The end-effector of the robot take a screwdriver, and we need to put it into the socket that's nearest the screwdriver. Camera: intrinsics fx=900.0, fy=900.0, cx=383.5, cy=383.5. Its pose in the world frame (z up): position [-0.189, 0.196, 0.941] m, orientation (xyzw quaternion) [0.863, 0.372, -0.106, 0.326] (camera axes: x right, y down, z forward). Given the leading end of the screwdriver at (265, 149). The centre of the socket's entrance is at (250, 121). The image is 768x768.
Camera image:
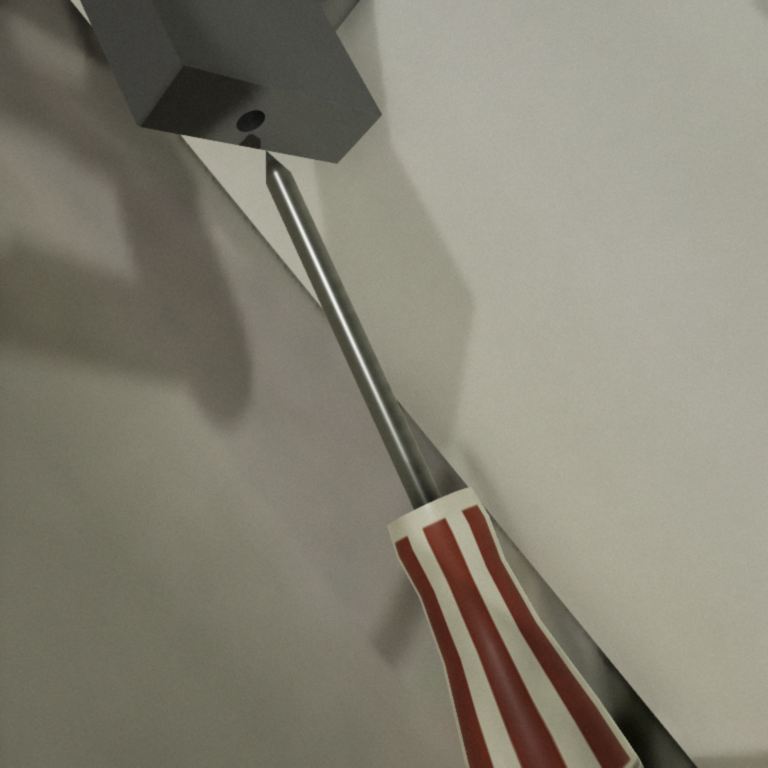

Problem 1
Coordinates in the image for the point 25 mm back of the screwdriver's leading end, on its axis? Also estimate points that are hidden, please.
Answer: (313, 255)

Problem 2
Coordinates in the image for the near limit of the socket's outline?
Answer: (246, 112)

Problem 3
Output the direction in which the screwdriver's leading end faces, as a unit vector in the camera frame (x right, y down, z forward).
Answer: [-0.41, -0.89, 0.22]

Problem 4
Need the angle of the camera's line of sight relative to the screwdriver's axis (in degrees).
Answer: 61.3

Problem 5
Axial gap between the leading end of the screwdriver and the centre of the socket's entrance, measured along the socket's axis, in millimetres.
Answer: 7 mm

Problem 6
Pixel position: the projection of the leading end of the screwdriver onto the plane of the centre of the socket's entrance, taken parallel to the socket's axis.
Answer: (251, 121)

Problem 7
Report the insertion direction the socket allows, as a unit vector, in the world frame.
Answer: [-0.89, 0.00, -0.45]

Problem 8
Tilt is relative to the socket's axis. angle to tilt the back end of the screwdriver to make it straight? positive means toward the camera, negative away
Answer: +4.6°

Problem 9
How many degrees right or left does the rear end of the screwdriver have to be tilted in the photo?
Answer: 2.2° right.
